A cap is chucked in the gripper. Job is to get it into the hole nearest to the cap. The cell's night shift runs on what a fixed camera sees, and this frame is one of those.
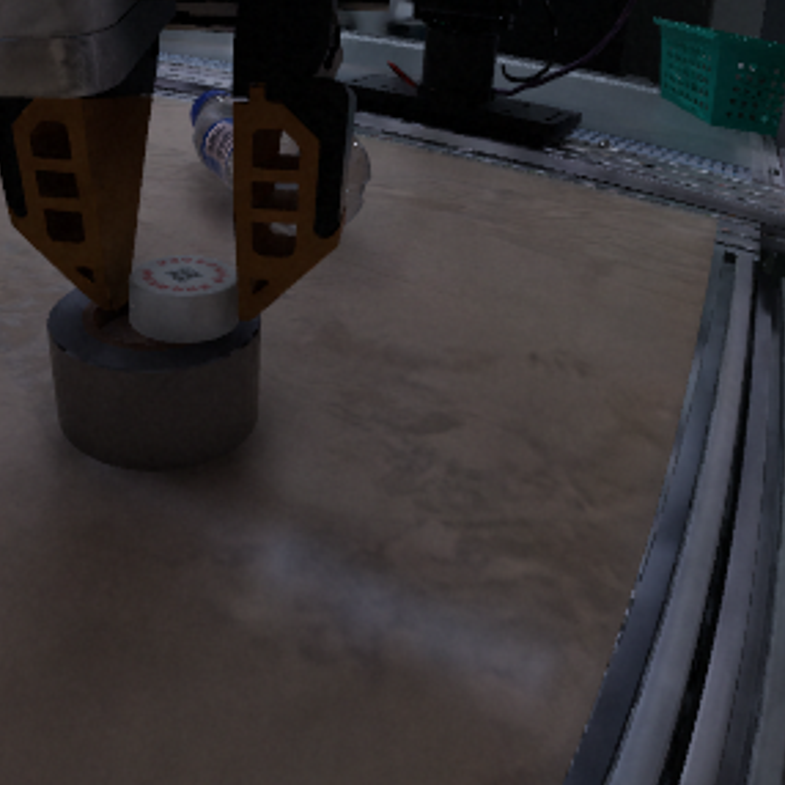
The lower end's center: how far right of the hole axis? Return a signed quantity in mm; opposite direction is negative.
9
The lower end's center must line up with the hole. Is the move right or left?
Left
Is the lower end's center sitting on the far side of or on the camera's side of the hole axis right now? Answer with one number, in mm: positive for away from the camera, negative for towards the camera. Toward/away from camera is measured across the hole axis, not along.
-3
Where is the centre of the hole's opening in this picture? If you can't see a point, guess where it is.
(153, 314)
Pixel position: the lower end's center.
(184, 317)
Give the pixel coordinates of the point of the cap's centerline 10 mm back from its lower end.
(184, 283)
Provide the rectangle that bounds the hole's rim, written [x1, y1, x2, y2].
[93, 287, 214, 344]
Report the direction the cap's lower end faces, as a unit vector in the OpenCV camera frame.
[-0.08, 0.93, 0.35]
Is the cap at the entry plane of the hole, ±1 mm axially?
Yes
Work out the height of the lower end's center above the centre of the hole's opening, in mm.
1 mm
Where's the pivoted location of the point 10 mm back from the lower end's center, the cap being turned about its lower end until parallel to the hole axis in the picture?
(184, 284)
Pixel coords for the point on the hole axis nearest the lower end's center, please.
(153, 312)
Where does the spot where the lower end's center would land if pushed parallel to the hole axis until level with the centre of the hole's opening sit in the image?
(184, 319)
